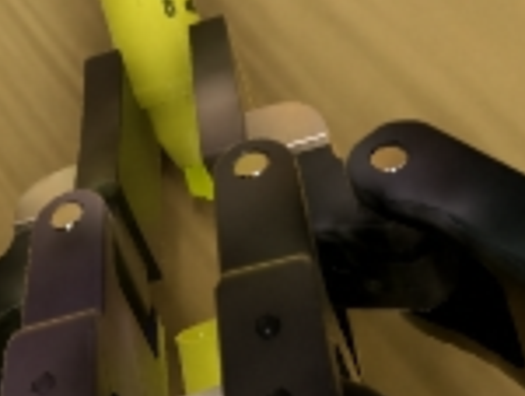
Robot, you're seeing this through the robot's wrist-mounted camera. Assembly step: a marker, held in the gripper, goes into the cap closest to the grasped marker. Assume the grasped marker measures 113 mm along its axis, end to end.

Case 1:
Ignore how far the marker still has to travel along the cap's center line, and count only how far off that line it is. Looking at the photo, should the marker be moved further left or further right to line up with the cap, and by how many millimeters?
Further left, 5 mm
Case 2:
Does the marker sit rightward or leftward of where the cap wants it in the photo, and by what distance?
Rightward, 5 mm
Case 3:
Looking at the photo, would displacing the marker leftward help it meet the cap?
Yes
